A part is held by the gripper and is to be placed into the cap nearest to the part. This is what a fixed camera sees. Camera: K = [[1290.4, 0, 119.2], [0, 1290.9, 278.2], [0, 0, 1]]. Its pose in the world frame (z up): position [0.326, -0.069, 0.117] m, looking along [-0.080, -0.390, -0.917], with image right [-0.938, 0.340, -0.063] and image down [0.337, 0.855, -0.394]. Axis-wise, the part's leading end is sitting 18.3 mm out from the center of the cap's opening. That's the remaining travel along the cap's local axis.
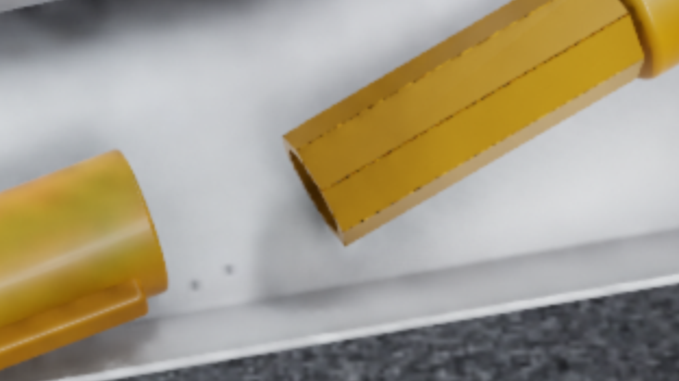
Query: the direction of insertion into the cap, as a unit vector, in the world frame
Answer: [1.00, 0.00, 0.00]
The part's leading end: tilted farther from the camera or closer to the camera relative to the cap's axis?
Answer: Farther
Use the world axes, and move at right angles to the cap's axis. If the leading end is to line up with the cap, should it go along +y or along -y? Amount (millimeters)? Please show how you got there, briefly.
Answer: Move down in the image ≈ -3.3 mm, along [0.00, 0.91, -0.41]
Move farther from the camera ≈ 0.8 mm, along [0.00, -0.41, -0.91]
y: -3.3 × 0.91 + 0.8 × -0.41 = -3.3 mm
Answer: 3.3 mm -y
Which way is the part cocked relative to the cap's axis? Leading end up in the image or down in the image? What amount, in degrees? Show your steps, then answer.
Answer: Leading end at [313, 191]
30 mm back along its center line: [559, 48]
If it were straight, that would be at [567, 100]
The difference has a component of 51.6 px up in the image
At about 9.27 px/mm, that's 51.6 / 9.27 = 5.6 mm
Its back end leans asin(5.6 / 30) = 11° that way, so its leading end points down in the image
Answer: 11 degrees down
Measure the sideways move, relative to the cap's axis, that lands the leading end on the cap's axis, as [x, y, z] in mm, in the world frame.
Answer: [0.0, -3.3, 0.6]
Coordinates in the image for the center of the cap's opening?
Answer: [142, 219]
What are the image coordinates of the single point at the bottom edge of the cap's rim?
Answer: [166, 285]
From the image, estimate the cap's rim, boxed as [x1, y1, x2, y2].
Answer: [119, 154, 167, 284]
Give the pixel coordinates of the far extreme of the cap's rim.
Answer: [136, 222]
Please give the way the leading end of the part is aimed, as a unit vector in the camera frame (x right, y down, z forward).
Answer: [-0.86, 0.50, 0.06]
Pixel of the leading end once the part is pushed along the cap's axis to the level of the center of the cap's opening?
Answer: [154, 248]
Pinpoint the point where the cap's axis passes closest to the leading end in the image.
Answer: [301, 163]
